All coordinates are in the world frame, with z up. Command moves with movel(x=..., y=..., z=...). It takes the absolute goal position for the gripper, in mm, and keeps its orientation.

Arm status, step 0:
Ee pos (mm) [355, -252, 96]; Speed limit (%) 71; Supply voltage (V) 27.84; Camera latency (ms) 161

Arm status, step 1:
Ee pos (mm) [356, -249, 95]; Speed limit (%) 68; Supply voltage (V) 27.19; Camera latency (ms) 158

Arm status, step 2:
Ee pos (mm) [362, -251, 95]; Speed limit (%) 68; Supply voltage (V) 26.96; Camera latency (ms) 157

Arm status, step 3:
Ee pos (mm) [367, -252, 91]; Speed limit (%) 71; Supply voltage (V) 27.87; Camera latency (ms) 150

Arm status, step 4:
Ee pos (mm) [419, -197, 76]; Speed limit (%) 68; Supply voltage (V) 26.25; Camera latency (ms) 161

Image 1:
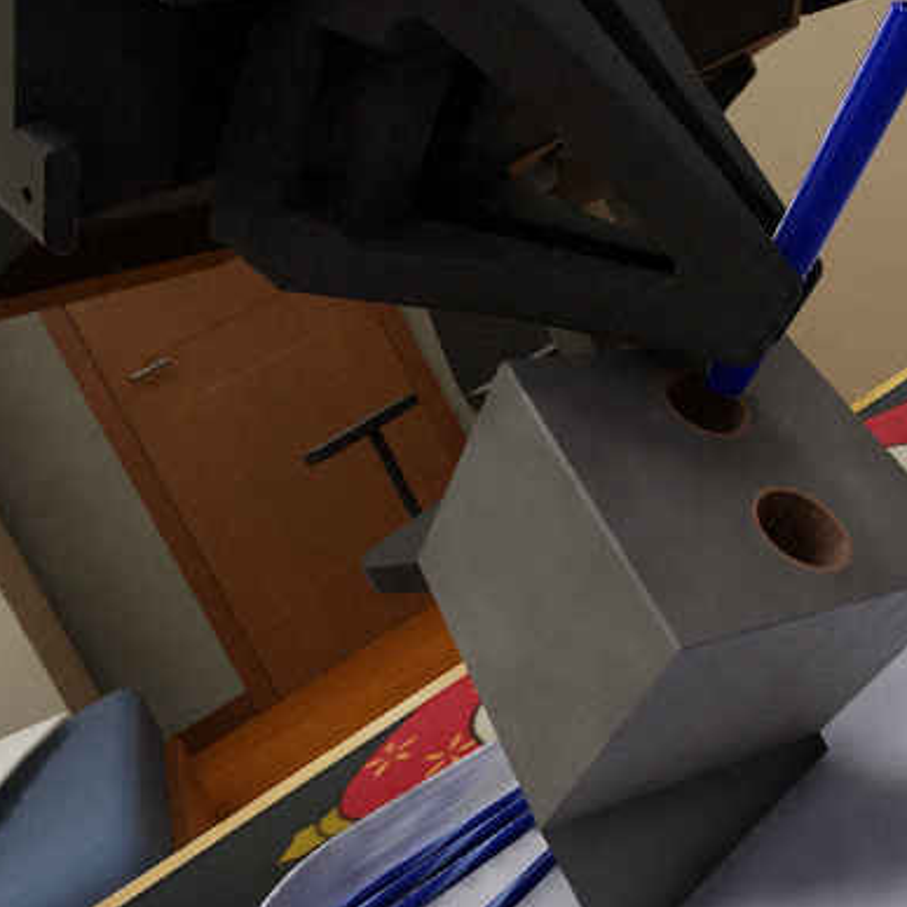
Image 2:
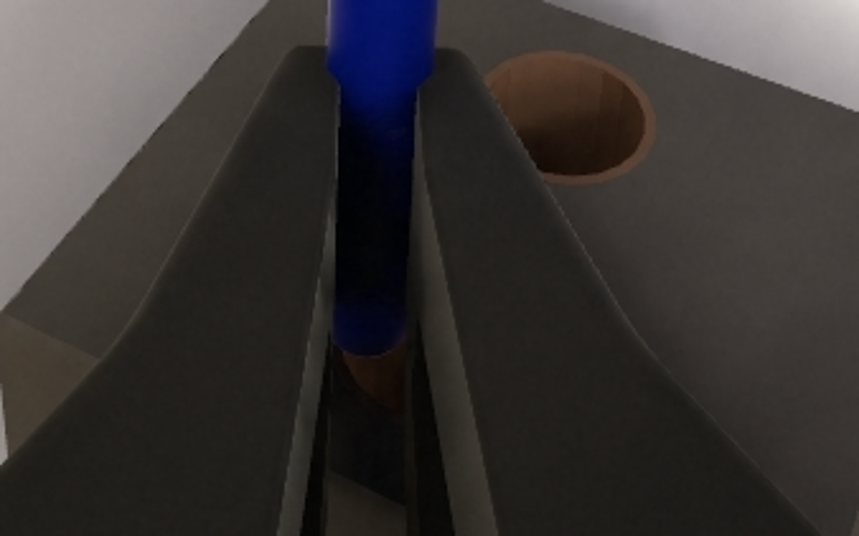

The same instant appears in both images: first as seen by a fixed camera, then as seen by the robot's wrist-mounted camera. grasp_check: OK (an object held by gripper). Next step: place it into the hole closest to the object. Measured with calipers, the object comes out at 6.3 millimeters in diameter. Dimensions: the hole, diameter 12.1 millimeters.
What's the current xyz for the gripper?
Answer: [419, -197, 76]

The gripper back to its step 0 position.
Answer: movel(x=355, y=-252, z=96)
